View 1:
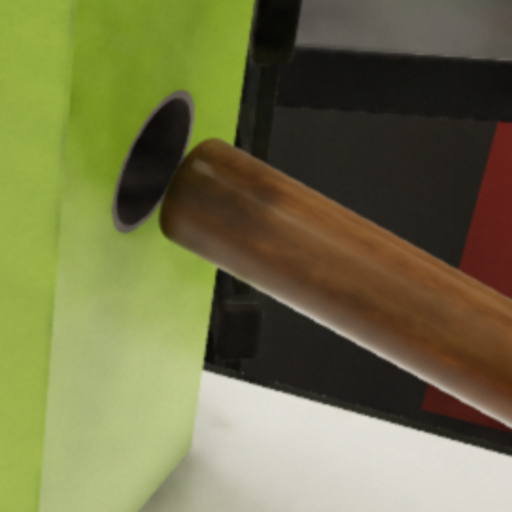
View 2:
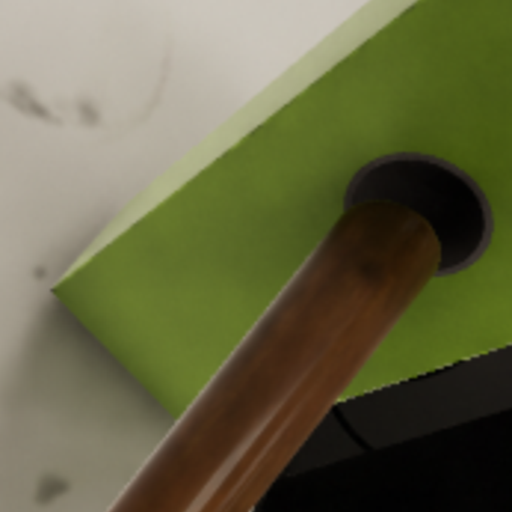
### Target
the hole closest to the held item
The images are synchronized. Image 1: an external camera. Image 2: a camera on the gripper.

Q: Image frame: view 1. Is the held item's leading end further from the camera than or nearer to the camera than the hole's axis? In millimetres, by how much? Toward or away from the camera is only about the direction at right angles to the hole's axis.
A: 0.3 mm nearer
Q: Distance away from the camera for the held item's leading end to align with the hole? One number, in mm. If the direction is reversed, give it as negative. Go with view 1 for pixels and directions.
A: 0.3
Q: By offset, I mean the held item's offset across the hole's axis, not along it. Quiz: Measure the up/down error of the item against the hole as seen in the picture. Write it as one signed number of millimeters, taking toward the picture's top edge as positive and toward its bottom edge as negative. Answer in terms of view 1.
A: -0.8 mm
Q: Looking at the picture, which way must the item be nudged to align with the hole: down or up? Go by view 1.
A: Up
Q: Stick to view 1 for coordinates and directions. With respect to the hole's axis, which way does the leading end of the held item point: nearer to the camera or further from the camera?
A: nearer
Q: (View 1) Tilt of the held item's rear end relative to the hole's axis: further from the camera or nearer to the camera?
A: further
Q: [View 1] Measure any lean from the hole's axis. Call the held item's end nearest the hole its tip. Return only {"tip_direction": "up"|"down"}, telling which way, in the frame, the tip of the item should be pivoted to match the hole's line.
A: {"tip_direction": "down"}
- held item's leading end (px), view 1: (180, 181)
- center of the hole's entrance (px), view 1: (154, 162)
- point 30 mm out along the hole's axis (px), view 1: (333, 250)
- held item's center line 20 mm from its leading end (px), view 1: (298, 247)
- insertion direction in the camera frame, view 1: [-0.84, -0.40, 0.35]
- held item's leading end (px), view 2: (393, 236)
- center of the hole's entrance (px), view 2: (415, 217)
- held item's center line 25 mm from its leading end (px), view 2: (302, 351)
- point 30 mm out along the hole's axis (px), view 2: (316, 352)
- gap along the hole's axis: 5.1 mm
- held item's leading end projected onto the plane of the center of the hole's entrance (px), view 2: (409, 214)
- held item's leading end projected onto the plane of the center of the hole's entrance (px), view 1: (150, 167)
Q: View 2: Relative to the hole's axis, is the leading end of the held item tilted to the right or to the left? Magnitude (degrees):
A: 2° right
